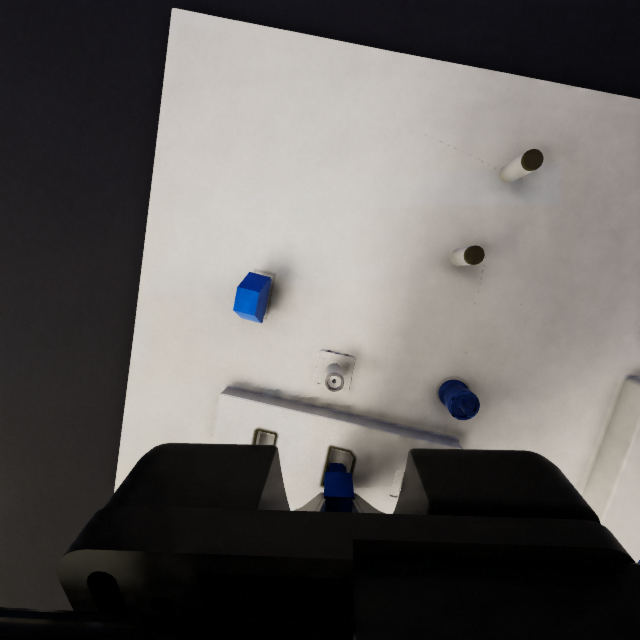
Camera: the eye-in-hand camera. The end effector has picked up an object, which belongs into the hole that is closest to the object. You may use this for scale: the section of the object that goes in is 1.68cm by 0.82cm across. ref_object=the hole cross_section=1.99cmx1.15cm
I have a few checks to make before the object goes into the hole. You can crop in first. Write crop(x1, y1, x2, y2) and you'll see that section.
crop(280, 430, 390, 540)
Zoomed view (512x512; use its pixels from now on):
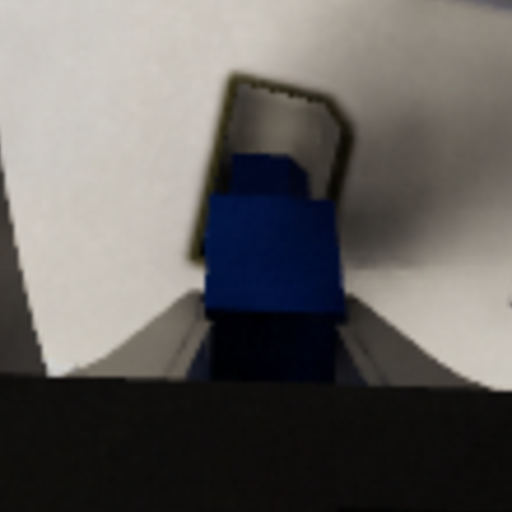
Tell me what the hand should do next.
Turn the object 11° clockwise, as seen from its rear end. Move the object 5 mm toward the viewer. Then guide it straight in.
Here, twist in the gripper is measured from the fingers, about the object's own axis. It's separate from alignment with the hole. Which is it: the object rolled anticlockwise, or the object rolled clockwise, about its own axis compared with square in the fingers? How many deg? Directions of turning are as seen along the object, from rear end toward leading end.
0°
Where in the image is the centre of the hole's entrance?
(272, 183)
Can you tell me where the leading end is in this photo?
(269, 227)
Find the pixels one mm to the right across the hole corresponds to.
9.8
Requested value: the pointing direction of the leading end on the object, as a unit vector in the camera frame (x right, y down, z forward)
[0.04, -0.16, 0.99]
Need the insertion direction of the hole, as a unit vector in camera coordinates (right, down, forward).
[0.06, -0.15, 0.99]
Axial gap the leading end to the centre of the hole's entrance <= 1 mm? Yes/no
yes
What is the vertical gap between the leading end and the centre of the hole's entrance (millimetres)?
0 mm
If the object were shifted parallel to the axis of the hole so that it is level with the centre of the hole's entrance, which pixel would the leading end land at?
(269, 225)
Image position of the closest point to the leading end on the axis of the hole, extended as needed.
(272, 185)
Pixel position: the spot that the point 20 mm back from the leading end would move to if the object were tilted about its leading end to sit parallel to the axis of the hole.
(267, 368)
